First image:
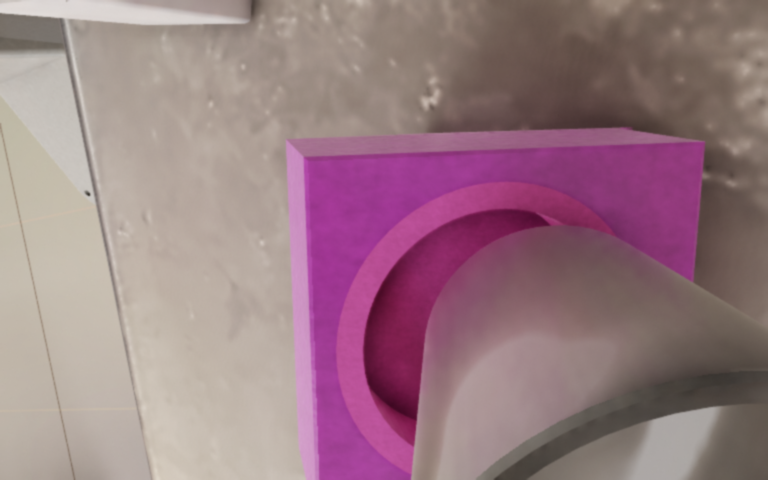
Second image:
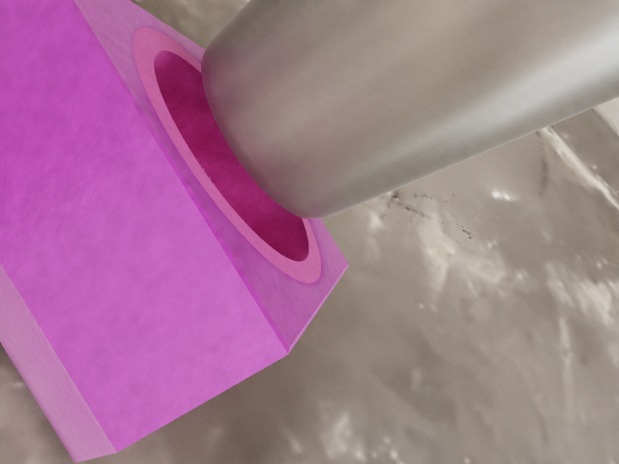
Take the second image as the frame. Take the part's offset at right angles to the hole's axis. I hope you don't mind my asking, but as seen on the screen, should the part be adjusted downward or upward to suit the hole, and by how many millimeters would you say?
Downward, 1 mm

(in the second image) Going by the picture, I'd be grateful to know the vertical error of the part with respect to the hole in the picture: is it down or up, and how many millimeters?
Up, 1 mm

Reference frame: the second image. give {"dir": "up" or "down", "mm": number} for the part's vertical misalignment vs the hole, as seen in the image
{"dir": "up", "mm": 1}

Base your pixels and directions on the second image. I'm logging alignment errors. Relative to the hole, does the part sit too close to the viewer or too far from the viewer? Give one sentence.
It sits too far from the viewer.

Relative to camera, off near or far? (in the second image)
Far

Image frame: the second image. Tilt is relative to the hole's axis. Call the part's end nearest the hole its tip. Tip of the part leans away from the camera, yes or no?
Yes

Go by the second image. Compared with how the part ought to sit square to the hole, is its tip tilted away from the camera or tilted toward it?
Away from the camera

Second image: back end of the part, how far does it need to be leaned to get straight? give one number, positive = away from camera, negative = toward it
+13°
